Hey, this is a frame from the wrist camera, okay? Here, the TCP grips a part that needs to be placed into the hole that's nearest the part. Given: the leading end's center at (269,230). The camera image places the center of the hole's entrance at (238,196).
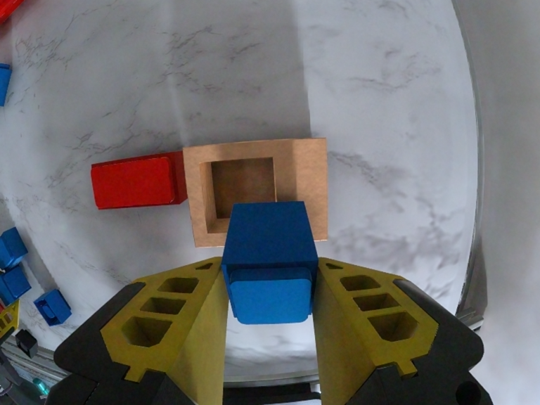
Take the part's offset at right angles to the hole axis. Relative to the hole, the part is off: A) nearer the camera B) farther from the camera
B

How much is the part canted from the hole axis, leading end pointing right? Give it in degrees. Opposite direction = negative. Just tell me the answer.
-3.0

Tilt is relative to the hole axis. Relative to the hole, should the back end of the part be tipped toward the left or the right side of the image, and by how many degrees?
Toward the left side, 3.0 degrees

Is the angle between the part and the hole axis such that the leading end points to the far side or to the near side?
Near side

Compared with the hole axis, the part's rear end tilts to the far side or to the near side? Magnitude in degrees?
16.4 degrees to the far side

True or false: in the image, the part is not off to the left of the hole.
True

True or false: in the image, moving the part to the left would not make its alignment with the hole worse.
True

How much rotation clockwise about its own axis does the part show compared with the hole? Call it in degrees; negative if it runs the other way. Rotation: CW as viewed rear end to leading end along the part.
1.1

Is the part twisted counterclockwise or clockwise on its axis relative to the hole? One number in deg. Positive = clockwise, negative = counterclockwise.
1.1

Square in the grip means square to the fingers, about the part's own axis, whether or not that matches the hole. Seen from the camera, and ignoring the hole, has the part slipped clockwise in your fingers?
No

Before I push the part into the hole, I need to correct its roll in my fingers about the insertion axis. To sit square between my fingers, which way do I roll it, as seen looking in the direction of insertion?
Clockwise
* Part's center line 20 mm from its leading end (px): (270,259)
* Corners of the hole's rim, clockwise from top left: (198,162), (274,156), (278,229), (207,233)
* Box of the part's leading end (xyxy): [233, 200, 304, 256]
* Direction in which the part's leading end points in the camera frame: [-0.01, -0.50, 0.86]
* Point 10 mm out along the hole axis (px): (236,201)

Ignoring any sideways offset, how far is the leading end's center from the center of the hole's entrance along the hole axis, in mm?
Can't tell exactly when looking along the axis: about 4 to 17 mm. A look from the side would help.
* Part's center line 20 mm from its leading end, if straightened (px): (270,247)
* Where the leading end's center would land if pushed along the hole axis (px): (269,225)
